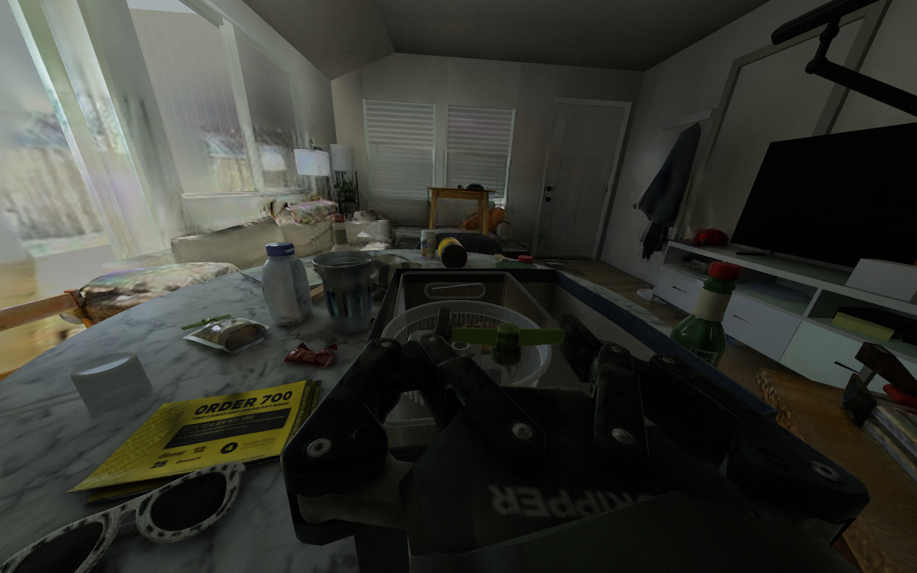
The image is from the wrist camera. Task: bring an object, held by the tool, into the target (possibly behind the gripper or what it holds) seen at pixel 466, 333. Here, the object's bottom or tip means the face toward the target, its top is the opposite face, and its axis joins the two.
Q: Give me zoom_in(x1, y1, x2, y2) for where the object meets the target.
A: zoom_in(260, 43, 790, 573)
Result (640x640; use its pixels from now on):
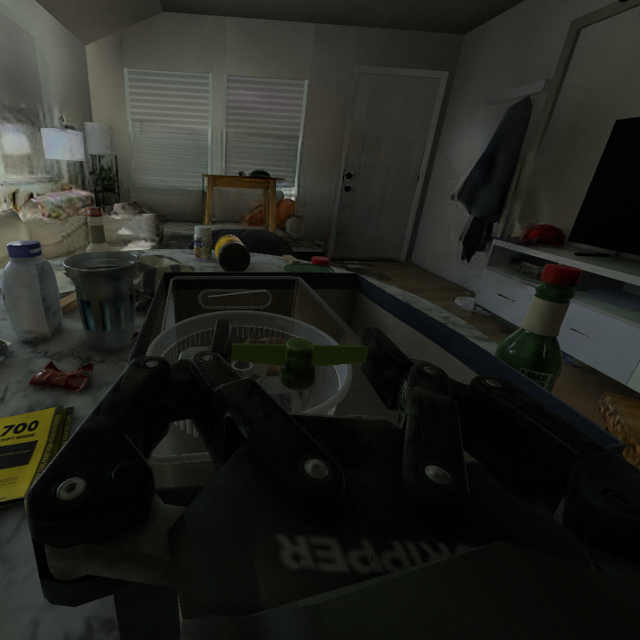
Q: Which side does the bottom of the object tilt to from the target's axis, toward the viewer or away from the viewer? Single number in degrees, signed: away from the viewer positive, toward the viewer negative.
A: 1
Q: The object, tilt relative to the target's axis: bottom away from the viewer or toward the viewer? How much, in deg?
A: Away, 1°
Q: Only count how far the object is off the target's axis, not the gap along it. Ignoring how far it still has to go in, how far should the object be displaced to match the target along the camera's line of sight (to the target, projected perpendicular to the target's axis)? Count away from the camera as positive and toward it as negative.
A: +25.5 mm
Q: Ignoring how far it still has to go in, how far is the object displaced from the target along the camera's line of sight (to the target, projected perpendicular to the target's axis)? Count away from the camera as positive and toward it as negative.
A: -25.5 mm
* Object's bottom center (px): [296, 381]
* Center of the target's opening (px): [248, 350]
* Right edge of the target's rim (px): [346, 361]
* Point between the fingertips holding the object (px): [294, 334]
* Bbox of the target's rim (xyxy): [151, 311, 346, 417]
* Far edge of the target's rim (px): [257, 312]
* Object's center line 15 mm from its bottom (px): [298, 355]
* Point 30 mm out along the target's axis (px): [251, 302]
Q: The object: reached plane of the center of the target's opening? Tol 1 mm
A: Yes
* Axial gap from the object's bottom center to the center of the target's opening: 0.2 mm
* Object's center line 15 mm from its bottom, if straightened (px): [299, 355]
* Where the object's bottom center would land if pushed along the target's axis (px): [296, 382]
